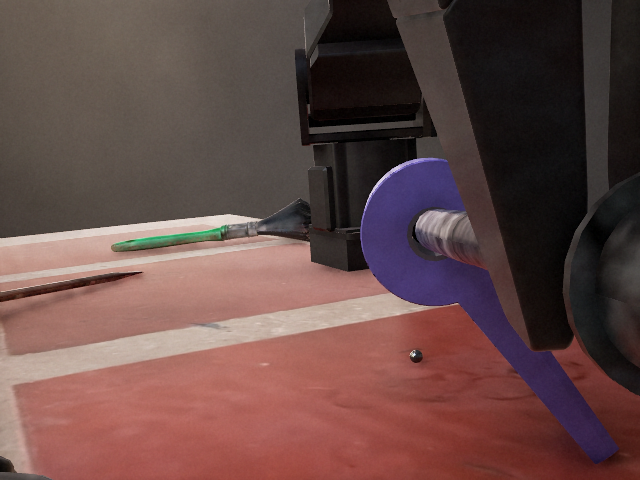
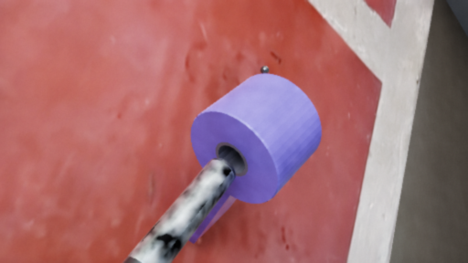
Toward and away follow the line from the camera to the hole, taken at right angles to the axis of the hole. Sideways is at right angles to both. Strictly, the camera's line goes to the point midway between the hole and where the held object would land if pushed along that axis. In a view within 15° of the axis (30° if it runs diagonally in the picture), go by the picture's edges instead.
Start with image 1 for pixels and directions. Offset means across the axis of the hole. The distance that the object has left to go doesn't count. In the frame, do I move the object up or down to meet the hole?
down
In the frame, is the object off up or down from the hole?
up
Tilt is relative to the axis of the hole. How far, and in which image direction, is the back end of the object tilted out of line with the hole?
6° to the right
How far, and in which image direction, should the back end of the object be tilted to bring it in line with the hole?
6° to the left
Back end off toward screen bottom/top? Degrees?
Toward screen top, 4°
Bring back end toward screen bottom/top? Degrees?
Toward screen bottom, 4°
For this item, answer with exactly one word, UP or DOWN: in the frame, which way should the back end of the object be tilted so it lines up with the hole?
DOWN
